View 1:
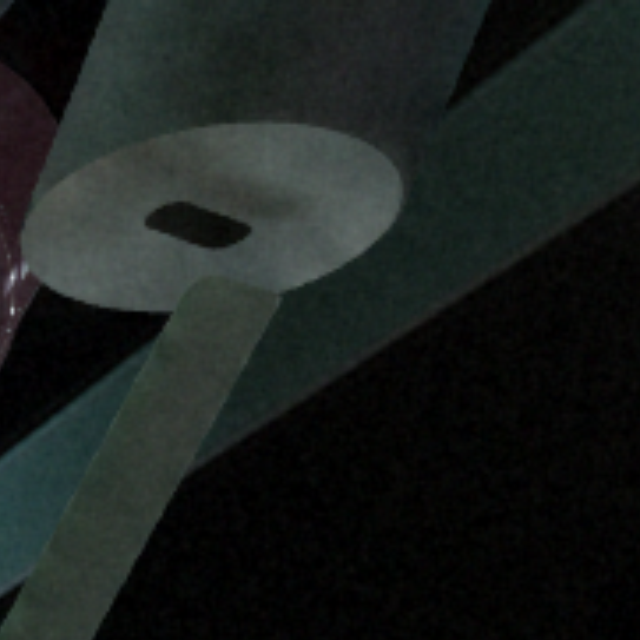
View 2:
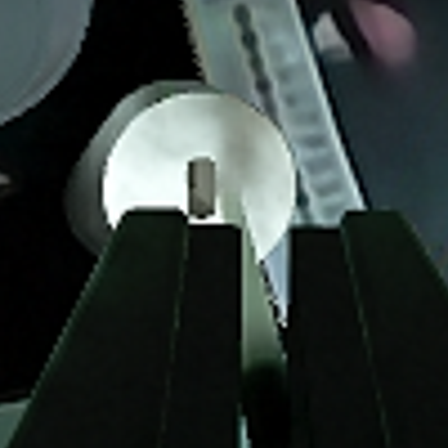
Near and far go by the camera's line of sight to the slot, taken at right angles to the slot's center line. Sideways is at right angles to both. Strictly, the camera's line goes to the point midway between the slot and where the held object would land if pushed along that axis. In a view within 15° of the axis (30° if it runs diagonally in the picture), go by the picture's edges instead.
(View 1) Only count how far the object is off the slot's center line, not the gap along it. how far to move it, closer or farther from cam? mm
farther, 1 mm
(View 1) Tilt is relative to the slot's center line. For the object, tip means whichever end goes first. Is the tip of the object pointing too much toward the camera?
Yes
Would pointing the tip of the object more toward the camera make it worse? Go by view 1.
Yes
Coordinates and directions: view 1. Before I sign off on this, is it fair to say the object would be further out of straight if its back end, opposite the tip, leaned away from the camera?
Yes
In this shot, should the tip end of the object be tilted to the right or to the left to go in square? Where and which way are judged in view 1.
It should be tilted to the left.
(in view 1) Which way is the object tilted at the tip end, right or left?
Right
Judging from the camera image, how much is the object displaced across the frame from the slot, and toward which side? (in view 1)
5 mm toward the right
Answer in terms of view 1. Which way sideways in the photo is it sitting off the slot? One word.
right
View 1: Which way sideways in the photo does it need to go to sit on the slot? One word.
left
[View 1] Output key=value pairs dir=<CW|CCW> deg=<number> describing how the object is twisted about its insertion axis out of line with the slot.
dir=CCW deg=9.6
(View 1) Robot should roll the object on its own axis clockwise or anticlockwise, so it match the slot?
clockwise
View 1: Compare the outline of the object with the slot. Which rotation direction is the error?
Counterclockwise
